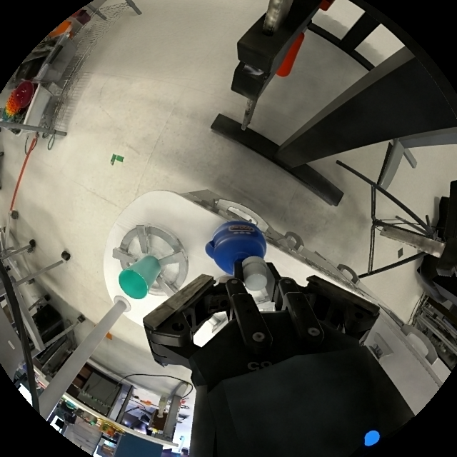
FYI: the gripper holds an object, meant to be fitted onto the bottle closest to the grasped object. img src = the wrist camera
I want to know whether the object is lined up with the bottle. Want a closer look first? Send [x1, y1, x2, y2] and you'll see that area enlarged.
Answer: [220, 220, 320, 320]
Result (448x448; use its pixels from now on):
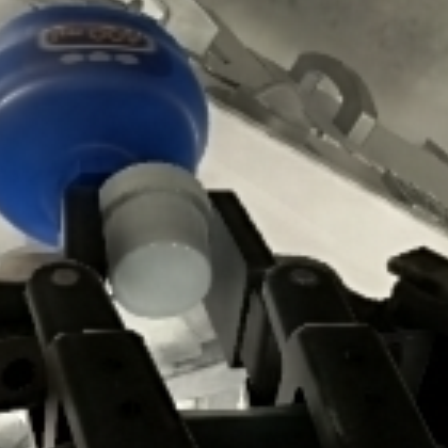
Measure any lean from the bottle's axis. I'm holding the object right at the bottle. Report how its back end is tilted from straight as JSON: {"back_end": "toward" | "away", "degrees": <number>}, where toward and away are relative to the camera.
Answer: {"back_end": "away", "degrees": 8}
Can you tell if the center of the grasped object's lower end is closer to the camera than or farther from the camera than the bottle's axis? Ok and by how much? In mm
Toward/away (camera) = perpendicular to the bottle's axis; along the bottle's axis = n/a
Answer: closer, 0.9 mm
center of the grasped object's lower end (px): [150, 212]
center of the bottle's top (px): [99, 211]
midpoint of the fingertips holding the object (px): [145, 230]
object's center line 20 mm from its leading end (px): [159, 271]
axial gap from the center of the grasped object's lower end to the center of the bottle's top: 6.3 mm
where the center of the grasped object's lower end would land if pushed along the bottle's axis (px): [147, 199]
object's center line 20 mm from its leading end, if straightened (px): [161, 257]
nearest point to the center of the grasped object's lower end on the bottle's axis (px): [100, 224]
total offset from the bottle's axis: 10.7 mm
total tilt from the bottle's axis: 9°
